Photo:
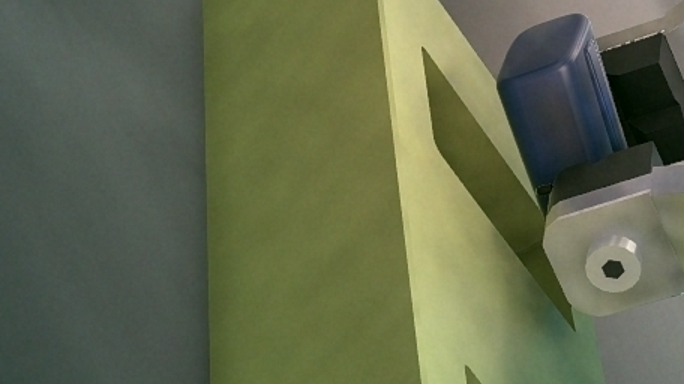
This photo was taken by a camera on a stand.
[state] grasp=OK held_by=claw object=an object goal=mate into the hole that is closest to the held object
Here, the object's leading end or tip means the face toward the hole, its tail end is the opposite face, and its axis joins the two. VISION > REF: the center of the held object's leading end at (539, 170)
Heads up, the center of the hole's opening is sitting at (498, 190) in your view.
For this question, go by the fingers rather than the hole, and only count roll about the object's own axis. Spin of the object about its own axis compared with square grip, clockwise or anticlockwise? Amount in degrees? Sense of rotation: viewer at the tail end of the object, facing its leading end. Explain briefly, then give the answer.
Across its leading end, its midline runs from (499, 58) to (577, 280)
Square in the fingers, that would run from (497, 66) to (579, 271)
So it's rolled about 9° clockwise
=> clockwise, 9 degrees
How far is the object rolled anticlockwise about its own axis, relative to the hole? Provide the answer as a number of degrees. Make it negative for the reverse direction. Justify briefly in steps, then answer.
Across its leading end, its midline runs from (499, 58) to (577, 280)
Matched to the hole, that would run from (495, 74) to (580, 262)
So it's rolled about 16° clockwise
=> -16
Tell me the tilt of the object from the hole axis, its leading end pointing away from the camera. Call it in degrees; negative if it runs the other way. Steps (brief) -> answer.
If it were straight, the object would be seen about 78° from end-on
It's seen about 76° from end-on
Its tail end leans 78 - 76 = 2° nearer to the camera, so its leading end points further from the camera
=> 2
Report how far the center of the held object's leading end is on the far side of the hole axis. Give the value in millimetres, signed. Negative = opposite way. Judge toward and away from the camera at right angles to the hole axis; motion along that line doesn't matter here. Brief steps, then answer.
Leading end at (539, 170), hole at (498, 190)
Gap along the axis ≈ 6.9 mm
Pushed straight in, it lands at (499, 191)
Its miss has a component of 0.3 px further from the camera
Scale that way ≈ 1.43 px/mm
Offset = 0.3 / 1.43 = 0.2 mm
=> 0.2
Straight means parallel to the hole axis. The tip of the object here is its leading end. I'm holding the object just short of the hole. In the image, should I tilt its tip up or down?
Down
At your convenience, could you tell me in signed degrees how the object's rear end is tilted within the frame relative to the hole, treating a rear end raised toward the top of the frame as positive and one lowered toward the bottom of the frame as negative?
-13°
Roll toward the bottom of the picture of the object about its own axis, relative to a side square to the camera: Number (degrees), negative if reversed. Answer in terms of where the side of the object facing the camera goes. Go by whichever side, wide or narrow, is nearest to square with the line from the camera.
20
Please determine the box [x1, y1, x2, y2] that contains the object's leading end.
[490, 37, 585, 305]
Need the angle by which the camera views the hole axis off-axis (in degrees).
77 degrees
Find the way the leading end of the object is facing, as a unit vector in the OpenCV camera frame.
[-0.94, 0.25, 0.24]
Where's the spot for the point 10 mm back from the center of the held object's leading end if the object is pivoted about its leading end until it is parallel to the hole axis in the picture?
(596, 140)
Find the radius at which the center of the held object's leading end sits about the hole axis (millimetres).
0.3 mm
